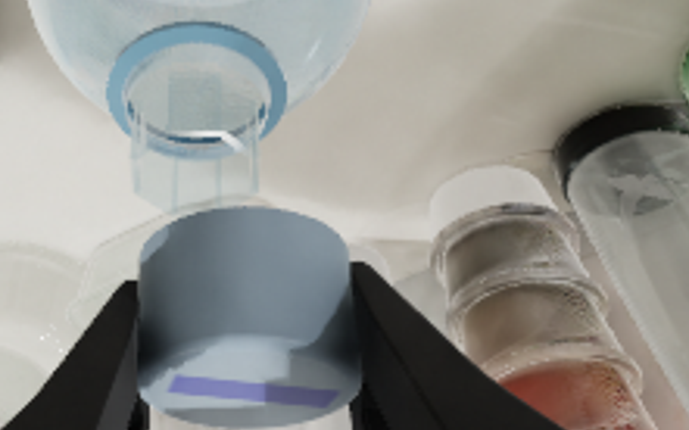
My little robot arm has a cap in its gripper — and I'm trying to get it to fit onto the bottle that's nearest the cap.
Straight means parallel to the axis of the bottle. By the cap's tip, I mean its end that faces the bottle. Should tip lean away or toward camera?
away
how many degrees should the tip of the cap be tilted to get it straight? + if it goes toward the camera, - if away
-6°
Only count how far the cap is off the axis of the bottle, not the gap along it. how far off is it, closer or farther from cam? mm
closer, 8 mm
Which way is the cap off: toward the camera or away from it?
Toward the camera, 8 mm.
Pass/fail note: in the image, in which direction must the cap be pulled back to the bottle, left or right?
Left
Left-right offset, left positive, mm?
-7 mm
